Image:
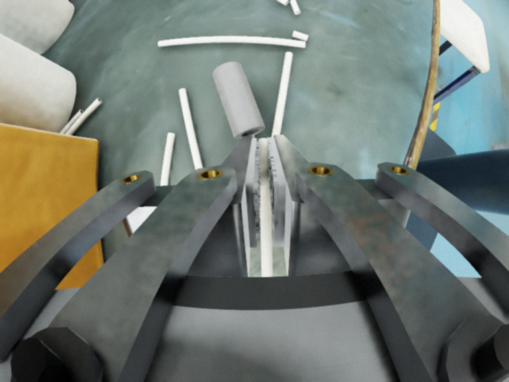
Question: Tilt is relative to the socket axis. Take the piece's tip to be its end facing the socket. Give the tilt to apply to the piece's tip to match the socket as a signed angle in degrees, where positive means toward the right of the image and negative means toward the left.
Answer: -16.8°
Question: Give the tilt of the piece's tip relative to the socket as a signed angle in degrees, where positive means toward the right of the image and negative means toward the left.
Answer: +16.8°
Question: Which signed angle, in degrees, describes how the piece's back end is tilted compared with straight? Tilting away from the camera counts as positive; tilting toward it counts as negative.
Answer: -9.5°
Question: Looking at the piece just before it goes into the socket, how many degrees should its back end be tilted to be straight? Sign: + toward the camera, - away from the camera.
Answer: -9.5°
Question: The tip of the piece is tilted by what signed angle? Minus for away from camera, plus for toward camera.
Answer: -9.5°
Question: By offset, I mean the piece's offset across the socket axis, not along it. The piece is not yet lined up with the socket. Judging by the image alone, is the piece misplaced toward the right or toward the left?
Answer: Toward the right
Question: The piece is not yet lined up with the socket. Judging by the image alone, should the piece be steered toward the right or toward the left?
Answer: Toward the left
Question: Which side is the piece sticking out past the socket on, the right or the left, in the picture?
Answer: right
